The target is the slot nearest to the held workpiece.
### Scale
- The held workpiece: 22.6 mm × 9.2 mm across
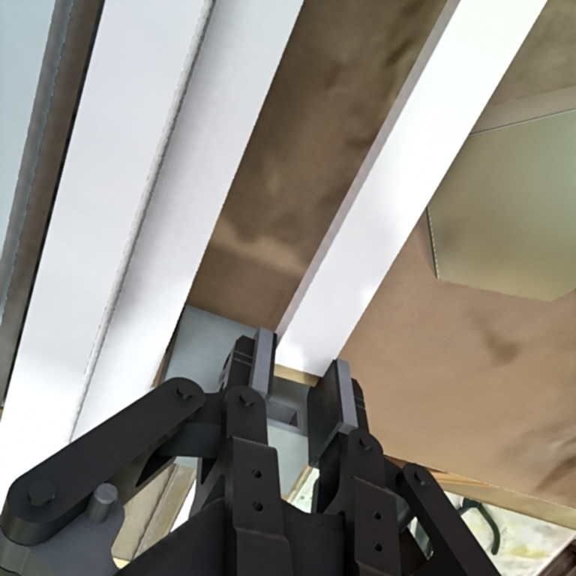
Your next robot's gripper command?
Roll the held workpiece 6 degrees clockwise, as seen from its tail end. Move the held workpiece 0.16 cm closer to the camera. Then slide it straight in.
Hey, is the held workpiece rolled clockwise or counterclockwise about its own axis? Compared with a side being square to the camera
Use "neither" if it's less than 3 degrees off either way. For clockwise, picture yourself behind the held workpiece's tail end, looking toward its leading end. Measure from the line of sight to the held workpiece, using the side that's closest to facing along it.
Counterclockwise
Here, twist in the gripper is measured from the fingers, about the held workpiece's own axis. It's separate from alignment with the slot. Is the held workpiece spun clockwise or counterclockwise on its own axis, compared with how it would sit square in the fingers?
Counterclockwise
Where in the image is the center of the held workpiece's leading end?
(288, 376)
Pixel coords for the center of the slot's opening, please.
(269, 409)
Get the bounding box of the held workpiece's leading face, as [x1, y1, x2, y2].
[260, 364, 316, 387]
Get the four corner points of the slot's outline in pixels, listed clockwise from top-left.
(241, 392), (296, 410), (297, 427), (240, 409)
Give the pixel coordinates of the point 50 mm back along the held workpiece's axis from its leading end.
(350, 264)
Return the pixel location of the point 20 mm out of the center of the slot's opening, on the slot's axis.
(290, 370)
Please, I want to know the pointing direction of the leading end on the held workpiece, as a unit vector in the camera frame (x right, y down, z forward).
[-0.42, 0.82, 0.39]
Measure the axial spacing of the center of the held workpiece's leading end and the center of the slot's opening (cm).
1.65 cm
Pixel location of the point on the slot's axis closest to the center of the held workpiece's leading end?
(286, 377)
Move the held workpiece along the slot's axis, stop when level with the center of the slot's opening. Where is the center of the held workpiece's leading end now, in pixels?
(271, 408)
